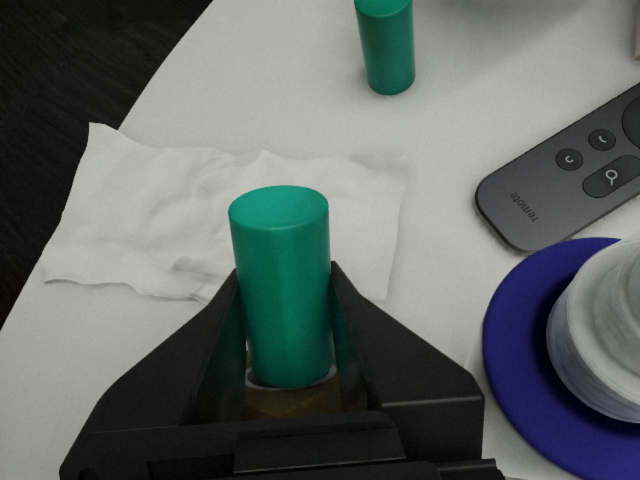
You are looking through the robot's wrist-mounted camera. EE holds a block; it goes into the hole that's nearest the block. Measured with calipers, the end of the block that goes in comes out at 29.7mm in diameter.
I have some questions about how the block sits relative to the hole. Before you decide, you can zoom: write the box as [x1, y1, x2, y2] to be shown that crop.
[140, 130, 440, 430]
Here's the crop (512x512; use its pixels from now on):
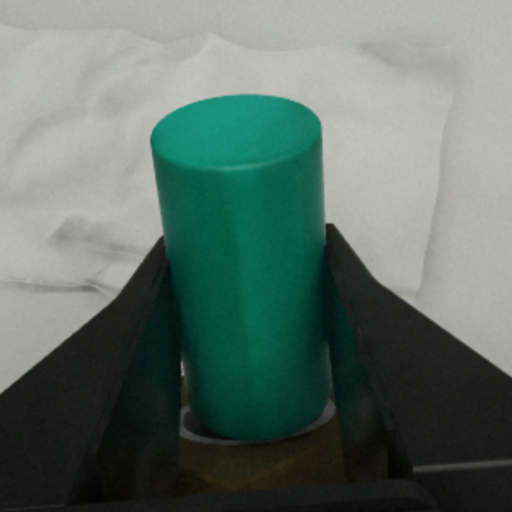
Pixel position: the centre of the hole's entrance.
(253, 413)
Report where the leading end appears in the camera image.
(259, 389)
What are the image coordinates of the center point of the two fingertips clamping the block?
(254, 257)
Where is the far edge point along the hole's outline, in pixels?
(251, 391)
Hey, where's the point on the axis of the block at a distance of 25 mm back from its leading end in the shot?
(250, 291)
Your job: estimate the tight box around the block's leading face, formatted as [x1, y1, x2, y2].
[187, 343, 331, 443]
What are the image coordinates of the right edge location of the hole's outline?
(323, 406)
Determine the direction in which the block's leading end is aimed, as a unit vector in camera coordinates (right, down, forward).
[0.05, 0.87, 0.49]
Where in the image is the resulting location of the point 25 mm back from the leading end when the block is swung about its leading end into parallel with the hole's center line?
(250, 270)
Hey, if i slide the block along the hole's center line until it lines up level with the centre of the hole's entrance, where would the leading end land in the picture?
(262, 425)
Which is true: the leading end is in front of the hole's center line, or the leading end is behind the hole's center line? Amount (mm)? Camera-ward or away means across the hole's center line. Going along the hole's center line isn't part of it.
in front, 8 mm
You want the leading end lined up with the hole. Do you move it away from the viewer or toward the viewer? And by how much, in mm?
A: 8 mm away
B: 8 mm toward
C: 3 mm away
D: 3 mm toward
A
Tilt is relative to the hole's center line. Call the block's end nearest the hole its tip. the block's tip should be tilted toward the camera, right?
yes
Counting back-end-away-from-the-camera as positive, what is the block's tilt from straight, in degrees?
-24 degrees
